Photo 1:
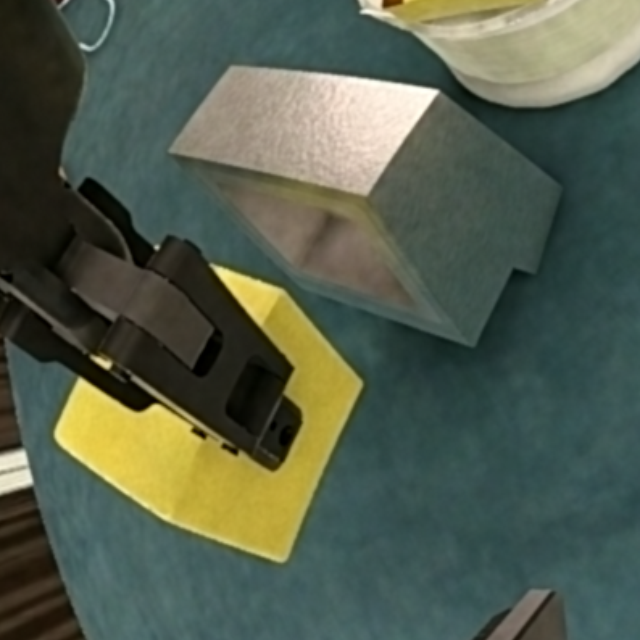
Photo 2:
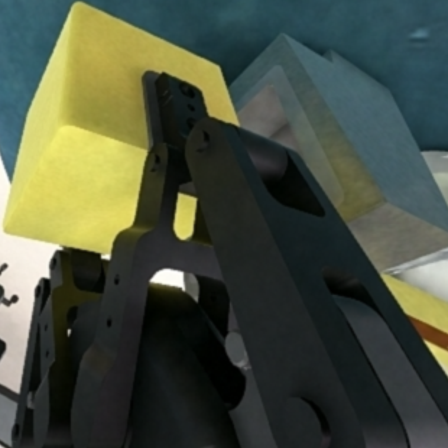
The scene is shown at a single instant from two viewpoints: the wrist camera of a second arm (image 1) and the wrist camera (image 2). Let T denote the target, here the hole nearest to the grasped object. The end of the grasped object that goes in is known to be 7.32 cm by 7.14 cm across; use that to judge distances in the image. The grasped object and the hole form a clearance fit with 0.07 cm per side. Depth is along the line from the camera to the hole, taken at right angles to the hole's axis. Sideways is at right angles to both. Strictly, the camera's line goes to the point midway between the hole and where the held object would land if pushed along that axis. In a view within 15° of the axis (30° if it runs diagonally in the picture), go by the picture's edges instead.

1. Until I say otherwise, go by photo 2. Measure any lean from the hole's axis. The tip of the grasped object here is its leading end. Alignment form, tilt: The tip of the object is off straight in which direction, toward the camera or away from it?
The tip is off straight by 4° away from the camera.
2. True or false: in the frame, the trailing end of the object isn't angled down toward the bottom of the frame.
False
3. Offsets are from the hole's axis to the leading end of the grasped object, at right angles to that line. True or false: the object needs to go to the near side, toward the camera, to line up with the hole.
False
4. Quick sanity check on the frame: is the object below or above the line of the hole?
Below
